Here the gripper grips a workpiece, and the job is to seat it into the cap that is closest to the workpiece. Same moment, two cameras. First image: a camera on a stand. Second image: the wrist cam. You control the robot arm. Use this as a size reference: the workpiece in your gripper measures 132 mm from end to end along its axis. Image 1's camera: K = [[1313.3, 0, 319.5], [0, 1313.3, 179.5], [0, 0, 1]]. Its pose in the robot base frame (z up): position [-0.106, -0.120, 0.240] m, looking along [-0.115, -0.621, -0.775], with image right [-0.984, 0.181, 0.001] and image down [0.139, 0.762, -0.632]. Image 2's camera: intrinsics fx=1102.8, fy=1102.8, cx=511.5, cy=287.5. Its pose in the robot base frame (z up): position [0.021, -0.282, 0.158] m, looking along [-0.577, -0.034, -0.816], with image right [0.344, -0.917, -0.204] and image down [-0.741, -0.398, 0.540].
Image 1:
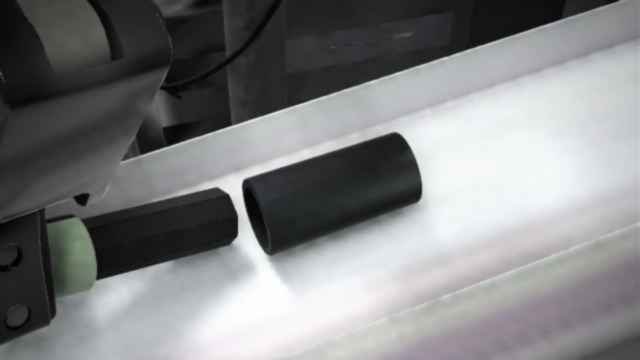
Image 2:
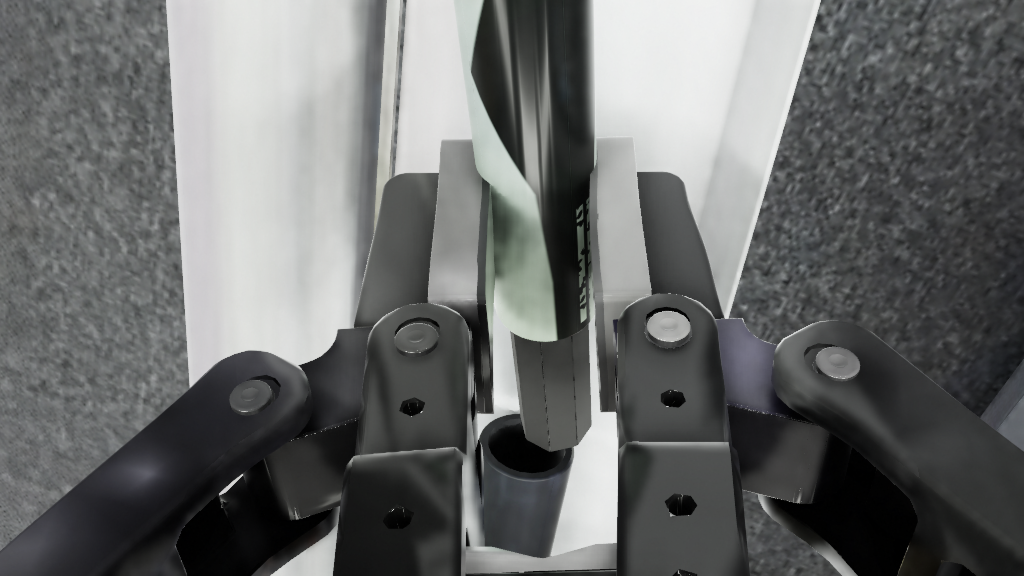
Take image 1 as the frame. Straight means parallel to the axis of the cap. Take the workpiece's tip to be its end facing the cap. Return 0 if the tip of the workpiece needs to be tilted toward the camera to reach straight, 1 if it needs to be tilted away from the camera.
0
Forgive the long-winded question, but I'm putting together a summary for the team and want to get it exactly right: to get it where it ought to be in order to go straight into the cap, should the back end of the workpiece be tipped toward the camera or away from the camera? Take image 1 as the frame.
Away
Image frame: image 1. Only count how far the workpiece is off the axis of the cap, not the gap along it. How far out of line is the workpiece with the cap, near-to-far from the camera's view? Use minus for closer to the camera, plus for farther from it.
+3.8 mm
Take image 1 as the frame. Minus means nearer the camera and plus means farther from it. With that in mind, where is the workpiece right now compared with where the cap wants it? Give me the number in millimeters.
+3.8 mm
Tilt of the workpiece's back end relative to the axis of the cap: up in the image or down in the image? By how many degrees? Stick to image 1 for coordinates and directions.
4 degrees up
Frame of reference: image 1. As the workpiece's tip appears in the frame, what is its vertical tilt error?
Tip tilted down
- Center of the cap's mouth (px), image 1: (256, 217)
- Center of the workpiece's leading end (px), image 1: (223, 216)
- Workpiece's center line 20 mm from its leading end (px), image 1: (147, 235)
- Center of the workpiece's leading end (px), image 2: (555, 420)
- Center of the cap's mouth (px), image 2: (526, 445)
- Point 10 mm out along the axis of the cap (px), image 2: (534, 406)
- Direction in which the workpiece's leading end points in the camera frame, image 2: [0.07, 0.64, 0.77]
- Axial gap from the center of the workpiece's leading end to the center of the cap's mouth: 6.5 mm
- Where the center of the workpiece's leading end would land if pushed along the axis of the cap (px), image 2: (551, 445)
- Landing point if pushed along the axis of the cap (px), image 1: (249, 207)
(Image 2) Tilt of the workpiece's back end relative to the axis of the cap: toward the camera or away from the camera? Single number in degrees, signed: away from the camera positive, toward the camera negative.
-17
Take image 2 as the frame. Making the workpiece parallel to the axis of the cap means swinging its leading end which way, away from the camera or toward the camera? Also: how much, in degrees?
17 degrees toward
